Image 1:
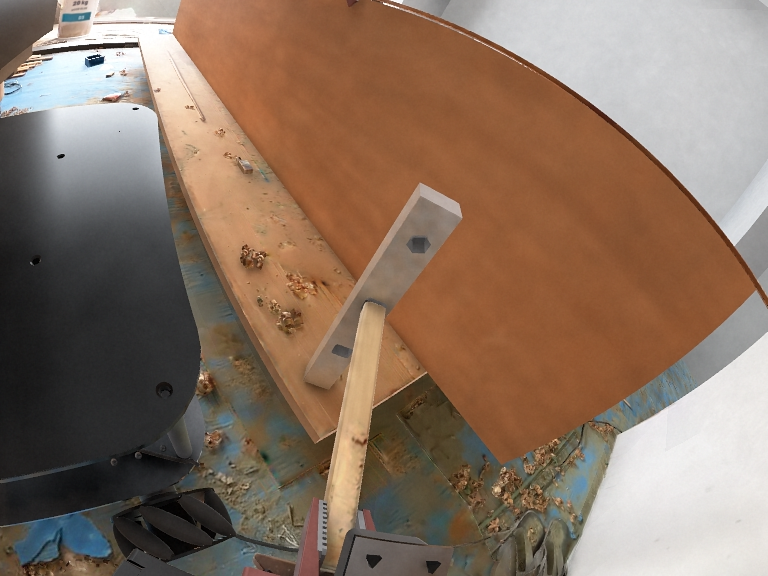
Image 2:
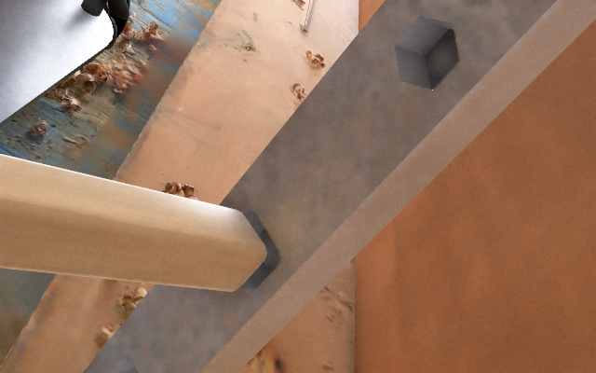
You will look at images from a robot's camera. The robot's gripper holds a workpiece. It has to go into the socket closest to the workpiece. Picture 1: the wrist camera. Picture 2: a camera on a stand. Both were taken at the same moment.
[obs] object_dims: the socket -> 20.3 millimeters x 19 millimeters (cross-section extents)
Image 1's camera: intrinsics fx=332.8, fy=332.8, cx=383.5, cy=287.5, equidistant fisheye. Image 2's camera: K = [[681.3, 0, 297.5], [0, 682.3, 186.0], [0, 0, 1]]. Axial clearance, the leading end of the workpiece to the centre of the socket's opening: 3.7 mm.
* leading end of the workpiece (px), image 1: (373, 310)
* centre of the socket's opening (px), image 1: (373, 307)
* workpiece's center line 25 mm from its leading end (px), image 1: (370, 327)
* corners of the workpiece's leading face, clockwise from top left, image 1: (367, 299), (385, 306), (379, 320), (360, 313)
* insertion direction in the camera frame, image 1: [0.08, -0.67, 0.74]
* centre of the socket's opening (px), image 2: (249, 251)
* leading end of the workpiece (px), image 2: (240, 251)
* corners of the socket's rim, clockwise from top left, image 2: (250, 205), (284, 259), (247, 297), (217, 244)
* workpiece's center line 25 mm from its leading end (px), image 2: (181, 241)
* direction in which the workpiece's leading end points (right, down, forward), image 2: [0.57, 0.18, 0.80]
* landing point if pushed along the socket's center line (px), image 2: (249, 250)
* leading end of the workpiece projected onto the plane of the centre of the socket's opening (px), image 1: (373, 307)

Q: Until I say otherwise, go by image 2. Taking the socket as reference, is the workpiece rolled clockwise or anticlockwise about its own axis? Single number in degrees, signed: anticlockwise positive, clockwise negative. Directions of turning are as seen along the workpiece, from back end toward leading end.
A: 6

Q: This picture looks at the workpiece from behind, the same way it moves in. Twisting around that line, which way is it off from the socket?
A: Counterclockwise.

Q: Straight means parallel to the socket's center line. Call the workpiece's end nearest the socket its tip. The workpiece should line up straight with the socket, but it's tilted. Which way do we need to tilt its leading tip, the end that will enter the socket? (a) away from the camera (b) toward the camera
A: b

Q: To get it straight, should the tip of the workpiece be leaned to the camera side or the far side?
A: Lean it 5° to the camera side.

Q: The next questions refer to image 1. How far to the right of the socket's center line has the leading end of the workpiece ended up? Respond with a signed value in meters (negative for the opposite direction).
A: -0.0001

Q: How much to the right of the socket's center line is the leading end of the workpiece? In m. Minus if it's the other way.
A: -0.0001
